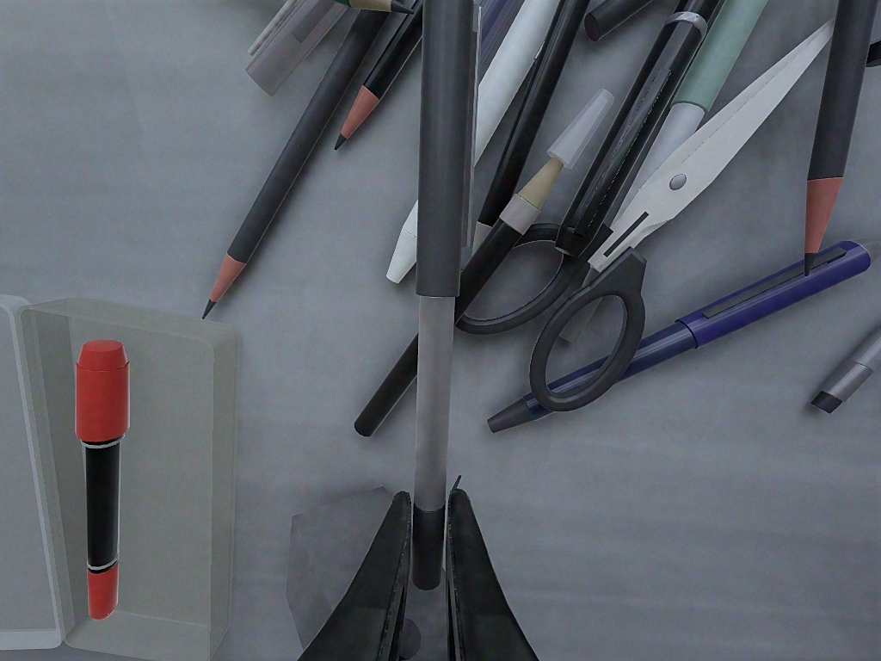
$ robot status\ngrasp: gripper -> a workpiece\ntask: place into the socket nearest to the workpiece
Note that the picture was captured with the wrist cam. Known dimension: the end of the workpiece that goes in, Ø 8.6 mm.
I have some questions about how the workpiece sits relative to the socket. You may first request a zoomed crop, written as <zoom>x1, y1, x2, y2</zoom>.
<zoom>300, 441, 520, 661</zoom>
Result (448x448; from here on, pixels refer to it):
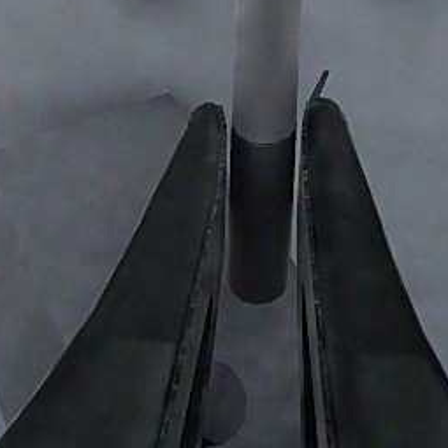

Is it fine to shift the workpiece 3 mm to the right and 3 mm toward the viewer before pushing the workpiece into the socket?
Not yet. That move goes the wrong way. Swing the workpiece's back end 8.6° to the right and 3.8° toward the viewer, pivoting on its leading end. Shift the workpiece 3 mm to the left and 3 mm toward the viewer. Then guide it straight in.

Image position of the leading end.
x=258, y=277

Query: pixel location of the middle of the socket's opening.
x=207, y=400

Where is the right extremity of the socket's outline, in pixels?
x=246, y=412

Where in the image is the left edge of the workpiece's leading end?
x=227, y=273

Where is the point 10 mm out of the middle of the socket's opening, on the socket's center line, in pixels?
x=217, y=348

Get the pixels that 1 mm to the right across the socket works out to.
7.2

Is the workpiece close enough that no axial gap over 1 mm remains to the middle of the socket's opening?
No

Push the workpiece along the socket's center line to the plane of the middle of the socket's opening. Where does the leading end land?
x=233, y=387
